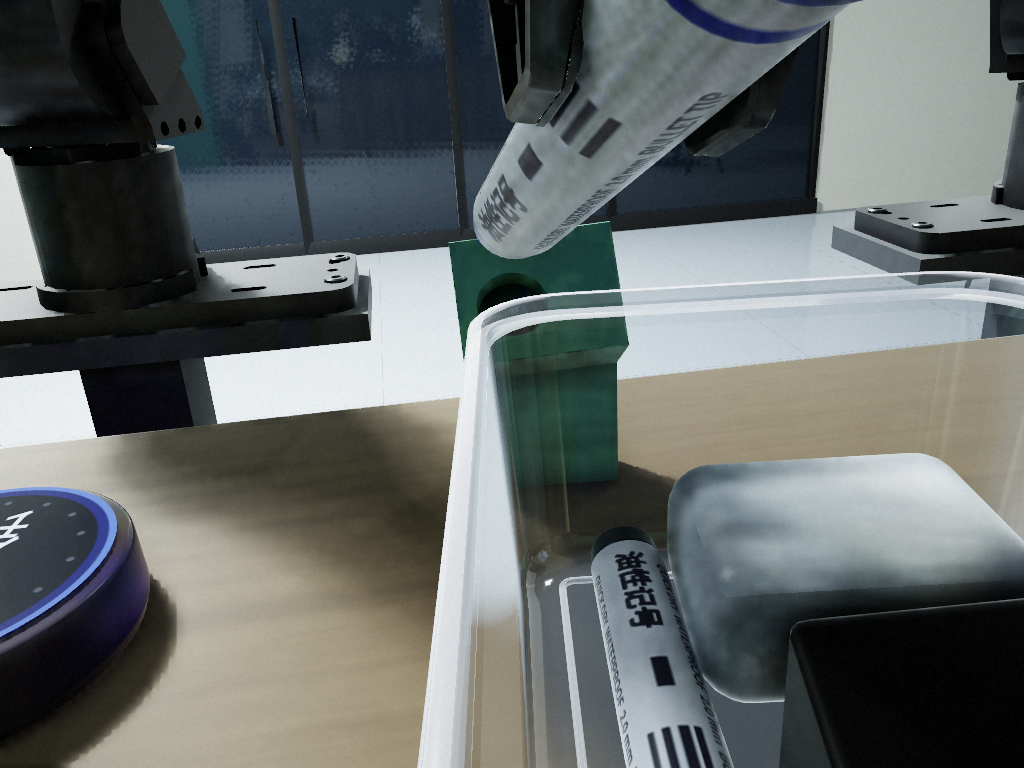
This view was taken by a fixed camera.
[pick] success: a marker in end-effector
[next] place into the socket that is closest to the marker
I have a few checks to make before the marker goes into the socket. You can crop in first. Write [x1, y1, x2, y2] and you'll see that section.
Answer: [340, 60, 730, 450]
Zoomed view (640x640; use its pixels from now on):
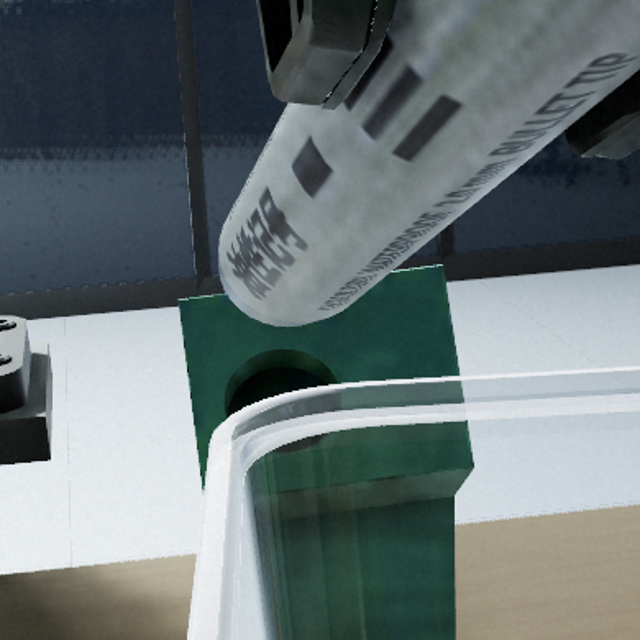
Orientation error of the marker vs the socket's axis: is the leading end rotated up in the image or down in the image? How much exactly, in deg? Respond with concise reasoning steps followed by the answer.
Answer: Leading end at (284, 268)
50 mm back along its center line: (398, 131)
If it were straight, that would be at (278, 63)
The difference has a component of 61.9 px down in the image
At about 12.13 px/mm, that's 61.9 / 12.13 = 5.1 mm
Its rear end leans asin(5.1 / 50) = 6° that way, so its leading end points up in the image
Answer: 6° up
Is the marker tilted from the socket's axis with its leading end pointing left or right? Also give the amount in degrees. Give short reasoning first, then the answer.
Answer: Leading end at (284, 268)
50 mm back along its center line: (398, 131)
If it were straight, that would be at (278, 63)
The difference has a component of 120.8 px right
At about 12.77 px/mm, that's 120.8 / 12.77 = 9.5 mm
Its rear end leans asin(9.5 / 50) = 11° that way, so its leading end points left
Answer: 11° left
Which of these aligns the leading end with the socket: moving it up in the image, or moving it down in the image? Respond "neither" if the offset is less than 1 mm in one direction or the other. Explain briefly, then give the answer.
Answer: Leading end at (284, 268), socket at (282, 400)
Gap along the axis ≈ 53.3 mm
Pushed straight in, it lands at (287, 380)
Its miss has a component of 20.1 px up in the image
Scale that way ≈ 6.44 px/mm
Offset = 20.1 / 6.44 = 3.1 mm
Answer: Down
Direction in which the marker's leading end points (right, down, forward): [-0.18, 0.03, 0.98]
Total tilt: 12°
